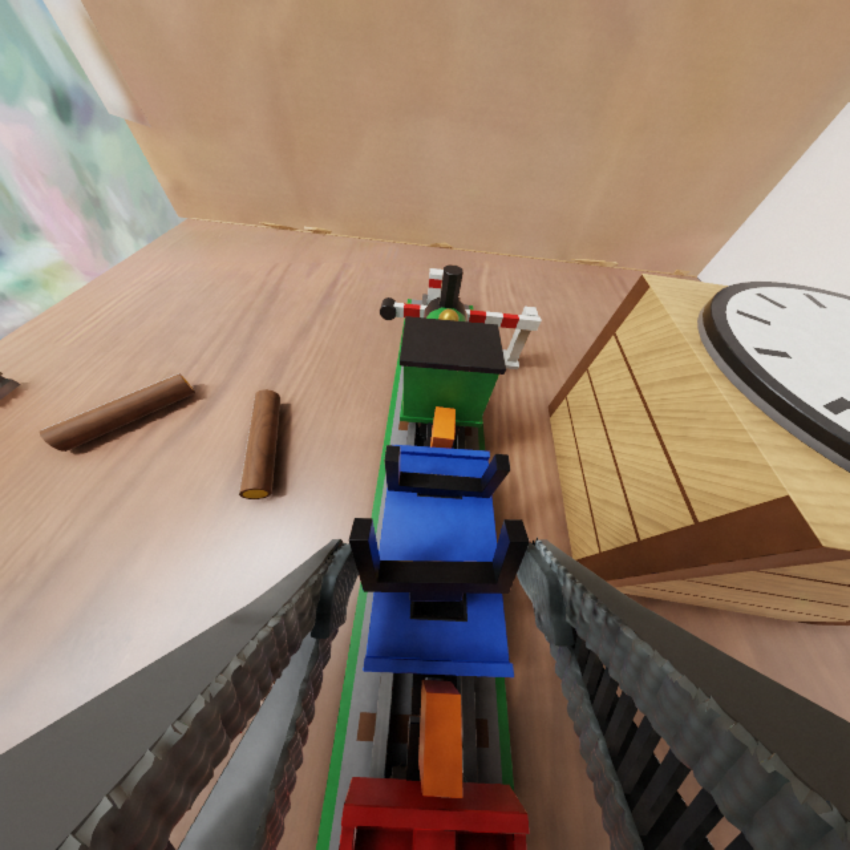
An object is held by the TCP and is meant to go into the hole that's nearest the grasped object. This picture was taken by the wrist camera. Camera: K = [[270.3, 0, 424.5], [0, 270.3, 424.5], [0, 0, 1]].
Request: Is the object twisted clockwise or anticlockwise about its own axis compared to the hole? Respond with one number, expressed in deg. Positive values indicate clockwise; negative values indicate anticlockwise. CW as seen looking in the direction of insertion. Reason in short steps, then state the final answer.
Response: Across its leading end, its midline runs from [411, 592] to [459, 592]
Matched to the hole, that would run from [411, 591] to [459, 593]
So it's rolled about 1° anticlockwise
Answer: -1

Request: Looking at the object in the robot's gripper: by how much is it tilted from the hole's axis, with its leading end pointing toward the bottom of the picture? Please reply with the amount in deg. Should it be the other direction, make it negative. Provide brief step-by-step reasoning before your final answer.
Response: Leading end at [435, 592]
30 mm back along its center line: [437, 552]
If it were straight, that would be at [445, 586]
The difference has a component of 34.9 px toward the top of the picture
At about 3.48 px/mm, that's 34.9 / 3.48 = 10.0 mm
Its back end leans asin(10.0 / 30) = 19° that way, so its leading end points toward the bottom of the picture
Answer: 19

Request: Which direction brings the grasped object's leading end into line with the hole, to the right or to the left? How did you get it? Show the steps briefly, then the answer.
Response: Leading end at [435, 592], hole at [438, 603]
Gap along the axis ≈ 10.0 mm
Pushed straight in, it lands at [432, 593]
Its miss has a component of 5.9 px to the left
Scale that way ≈ 2.32 px/mm
Offset = 5.9 / 2.32 = 2.5 mm
Answer: right

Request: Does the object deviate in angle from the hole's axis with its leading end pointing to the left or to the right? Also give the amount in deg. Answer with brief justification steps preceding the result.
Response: Leading end at [435, 592]
30 mm back along its center line: [437, 552]
If it were straight, that would be at [445, 586]
The difference has a component of 6.3 px to the left
At about 3.07 px/mm, that's 6.3 / 3.07 = 2.1 mm
Its back end leans asin(2.1 / 30) = 4° that way, so its leading end points to the right
Answer: right, 4°

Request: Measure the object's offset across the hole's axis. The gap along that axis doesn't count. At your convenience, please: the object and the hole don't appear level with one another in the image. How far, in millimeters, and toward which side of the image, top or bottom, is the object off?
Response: Toward the top, 3.3 mm

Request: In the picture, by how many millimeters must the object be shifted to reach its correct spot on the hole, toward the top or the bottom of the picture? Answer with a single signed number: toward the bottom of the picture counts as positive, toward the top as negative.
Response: +3.3 mm

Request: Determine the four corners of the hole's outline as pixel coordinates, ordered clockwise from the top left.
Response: [414, 588], [463, 591], [464, 618], [412, 616]

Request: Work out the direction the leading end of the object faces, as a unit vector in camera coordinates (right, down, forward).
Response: [0.00, 0.81, 0.58]

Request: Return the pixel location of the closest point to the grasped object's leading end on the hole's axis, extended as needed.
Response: [441, 602]
